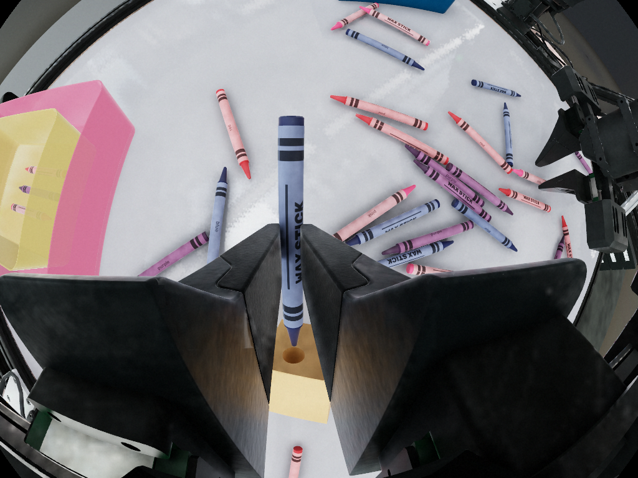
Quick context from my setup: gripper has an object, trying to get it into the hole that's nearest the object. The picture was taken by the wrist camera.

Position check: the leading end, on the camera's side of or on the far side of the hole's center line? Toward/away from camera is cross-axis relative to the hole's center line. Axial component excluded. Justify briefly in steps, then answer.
Leading end at (294, 345), hole at (293, 355)
Gap along the axis ≈ 4.3 mm
Pushed straight in, it lands at (294, 351)
Its miss has a component of 3.8 px away from the camera
Scale that way ≈ 1.59 px/mm
Offset = 3.8 / 1.59 = 2.4 mm
Answer: Far side
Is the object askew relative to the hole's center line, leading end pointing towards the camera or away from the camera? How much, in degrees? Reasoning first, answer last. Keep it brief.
If it were straight, the object would be seen about 43° from end-on
It's seen about 44° from end-on
Its back end leans 44 - 43 = 1° away from the camera, so its leading end points towards the camera
Answer: Towards, 1°
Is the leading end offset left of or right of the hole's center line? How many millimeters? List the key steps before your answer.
Leading end at (294, 345), hole at (293, 355)
Gap along the axis ≈ 4.3 mm
Pushed straight in, it lands at (294, 351)
Its miss has a component of 1.2 px right
Scale that way ≈ 2.19 px/mm
Offset = 1.2 / 2.19 = 0.5 mm
Answer: Right, 0.5 mm
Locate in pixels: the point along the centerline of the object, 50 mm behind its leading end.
(291, 244)
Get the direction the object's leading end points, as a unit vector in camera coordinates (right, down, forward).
[-0.03, 0.92, 0.39]
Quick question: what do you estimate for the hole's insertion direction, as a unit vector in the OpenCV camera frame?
[-0.03, 0.92, 0.40]
